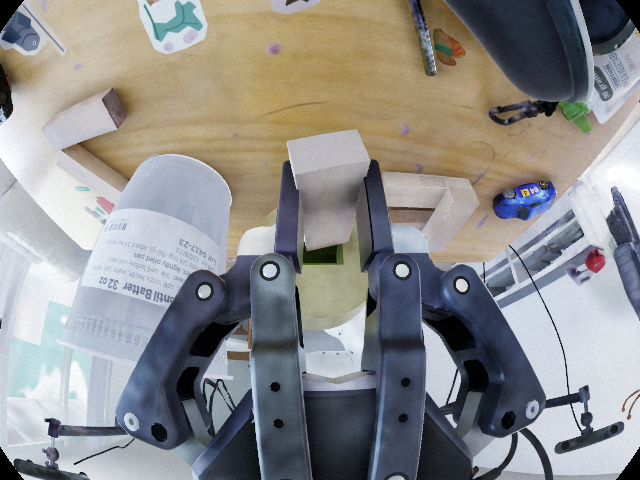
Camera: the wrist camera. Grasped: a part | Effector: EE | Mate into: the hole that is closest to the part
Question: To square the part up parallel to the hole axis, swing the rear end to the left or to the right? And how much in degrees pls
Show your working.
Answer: Leading end at (324, 235)
50 mm back along its center line: (326, 190)
If it were straight, that would be at (329, 173)
The difference has a component of 2.0 px to the left
At about 2.43 px/mm, that's 2.0 / 2.43 = 0.8 mm
Its rear end leans asin(0.8 / 50) = 1° that way, so its leading end points to the right
=> 1 degree right
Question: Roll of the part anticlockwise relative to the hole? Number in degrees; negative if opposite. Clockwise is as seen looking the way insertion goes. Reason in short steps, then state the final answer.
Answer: Across its leading end, its midline runs from (304, 240) to (345, 230)
Matched to the hole, that would run from (303, 235) to (345, 235)
So it's rolled about 12° anticlockwise
=> 12
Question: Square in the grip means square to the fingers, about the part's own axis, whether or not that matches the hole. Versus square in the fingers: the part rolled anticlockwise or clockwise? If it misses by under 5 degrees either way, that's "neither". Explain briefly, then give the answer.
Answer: Across its leading end, its midline runs from (304, 240) to (345, 230)
Square in the fingers, that would run from (303, 235) to (345, 235)
So it's rolled about 13° anticlockwise
=> anticlockwise
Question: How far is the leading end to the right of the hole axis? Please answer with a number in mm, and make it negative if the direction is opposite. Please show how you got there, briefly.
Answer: Leading end at (324, 235), hole at (317, 249)
Gap along the axis ≈ 17.6 mm
Pushed straight in, it lands at (323, 250)
Its miss has a component of 6.5 px to the right
Scale that way ≈ 1.58 px/mm
Offset = 6.5 / 1.58 = 4.1 mm
=> 4.1
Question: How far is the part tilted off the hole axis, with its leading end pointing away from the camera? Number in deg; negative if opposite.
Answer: 11
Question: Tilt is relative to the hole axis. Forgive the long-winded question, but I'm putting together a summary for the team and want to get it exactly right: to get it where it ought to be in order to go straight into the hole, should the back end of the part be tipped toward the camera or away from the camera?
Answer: Away
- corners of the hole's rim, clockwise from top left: (294, 237), (339, 236), (340, 262), (294, 263)
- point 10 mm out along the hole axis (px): (317, 241)
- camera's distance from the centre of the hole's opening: 16.6 cm
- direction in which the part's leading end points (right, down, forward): [0.00, 0.34, 0.94]
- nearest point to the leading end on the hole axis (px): (317, 234)
